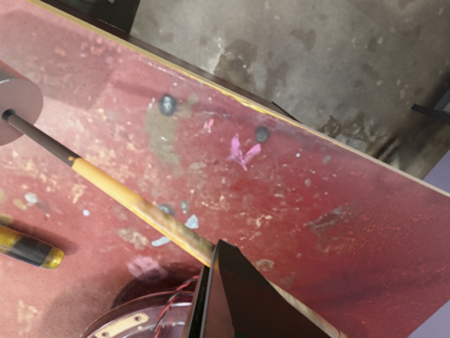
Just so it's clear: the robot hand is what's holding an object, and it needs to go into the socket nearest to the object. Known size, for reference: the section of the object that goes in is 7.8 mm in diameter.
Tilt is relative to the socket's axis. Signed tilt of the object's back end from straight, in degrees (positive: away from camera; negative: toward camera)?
-6.8°
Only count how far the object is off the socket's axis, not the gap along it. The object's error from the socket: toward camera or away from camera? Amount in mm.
Toward camera, 1.7 mm.
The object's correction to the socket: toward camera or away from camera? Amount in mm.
Away from camera, 1.7 mm.
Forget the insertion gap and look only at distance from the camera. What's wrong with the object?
Too close to the camera.
